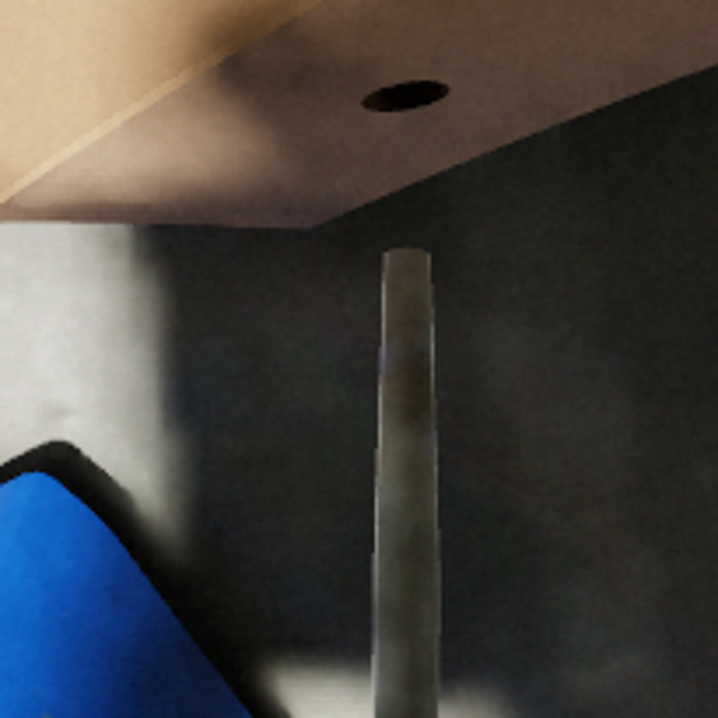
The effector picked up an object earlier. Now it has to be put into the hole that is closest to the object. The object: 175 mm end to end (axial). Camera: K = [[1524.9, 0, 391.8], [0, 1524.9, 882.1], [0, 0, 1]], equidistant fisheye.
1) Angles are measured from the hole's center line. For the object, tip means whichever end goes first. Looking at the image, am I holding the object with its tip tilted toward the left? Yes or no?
No

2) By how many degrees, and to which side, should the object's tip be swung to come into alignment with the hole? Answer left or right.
10 degrees, left

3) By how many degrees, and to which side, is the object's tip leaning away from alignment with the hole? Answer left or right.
10 degrees, right

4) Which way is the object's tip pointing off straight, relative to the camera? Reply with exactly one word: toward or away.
away

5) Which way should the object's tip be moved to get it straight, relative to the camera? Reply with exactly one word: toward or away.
toward

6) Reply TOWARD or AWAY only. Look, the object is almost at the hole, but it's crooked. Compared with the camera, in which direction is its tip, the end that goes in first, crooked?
AWAY

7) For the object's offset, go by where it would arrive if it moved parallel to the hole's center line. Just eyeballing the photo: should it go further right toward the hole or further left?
It should go further right.

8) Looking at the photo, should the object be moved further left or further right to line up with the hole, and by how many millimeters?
Further right, 1.9 mm

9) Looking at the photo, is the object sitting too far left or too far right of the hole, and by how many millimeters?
Too far left, 1.9 mm
